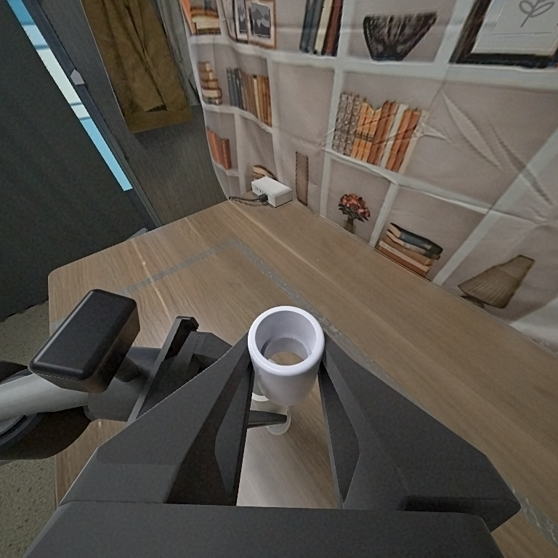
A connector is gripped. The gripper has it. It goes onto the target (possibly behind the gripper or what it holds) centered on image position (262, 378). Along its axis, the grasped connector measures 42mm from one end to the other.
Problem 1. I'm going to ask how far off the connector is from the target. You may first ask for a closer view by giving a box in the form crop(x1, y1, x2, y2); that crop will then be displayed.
crop(210, 290, 380, 460)
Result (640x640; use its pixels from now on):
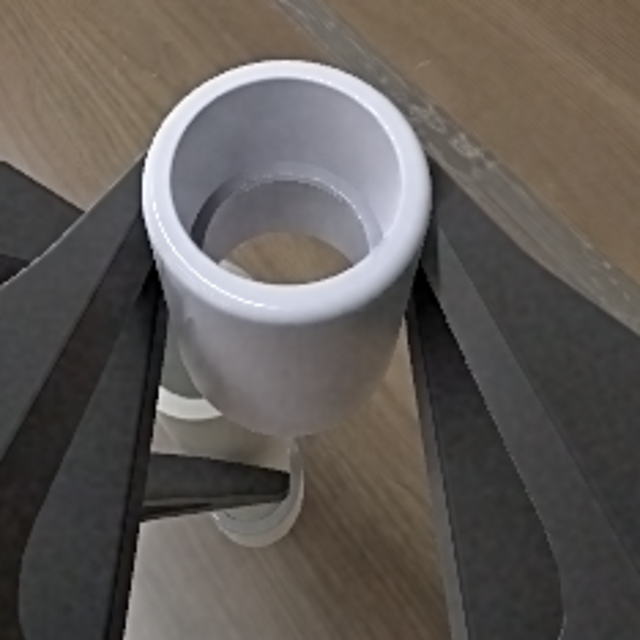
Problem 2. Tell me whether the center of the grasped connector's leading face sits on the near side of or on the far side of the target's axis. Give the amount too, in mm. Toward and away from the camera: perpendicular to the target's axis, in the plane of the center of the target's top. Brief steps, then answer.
Lower end at [286, 314], target at [199, 333]
Gap along the axis ≈ 16.6 mm
Pushed straight on, it lands at [288, 345]
Its miss has a component of 36.6 px to the near side
Scale that way ≈ 6.28 px/mm
Offset = 36.6 / 6.28 = 5.8 mm
Answer: near side, 5.8 mm
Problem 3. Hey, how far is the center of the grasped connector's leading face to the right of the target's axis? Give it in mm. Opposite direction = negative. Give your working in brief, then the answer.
Lower end at [286, 314], target at [199, 333]
Gap along the axis ≈ 16.6 mm
Pushed straight on, it lands at [288, 345]
Its miss has a component of 84.7 px right
Scale that way ≈ 5.97 px/mm
Offset = 84.7 / 5.97 = 14.2 mm
Answer: +14.2
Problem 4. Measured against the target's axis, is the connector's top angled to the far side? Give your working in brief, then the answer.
If it were straight, the connector would be seen about 16° from end-on
It's seen about 21° from end-on
Its top leans 21 - 16 = 5° to the far side, so its lower end points to the near side
Answer: yes
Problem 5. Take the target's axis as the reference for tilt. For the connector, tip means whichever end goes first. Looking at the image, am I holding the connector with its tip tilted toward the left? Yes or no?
Yes
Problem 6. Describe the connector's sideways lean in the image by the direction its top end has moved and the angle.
Right, 3°
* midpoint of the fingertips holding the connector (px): [285, 178]
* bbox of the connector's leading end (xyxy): [176, 212, 396, 438]
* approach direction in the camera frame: [0.05, 0.65, 0.76]
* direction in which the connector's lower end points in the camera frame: [0.03, 0.71, 0.71]
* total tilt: 5°
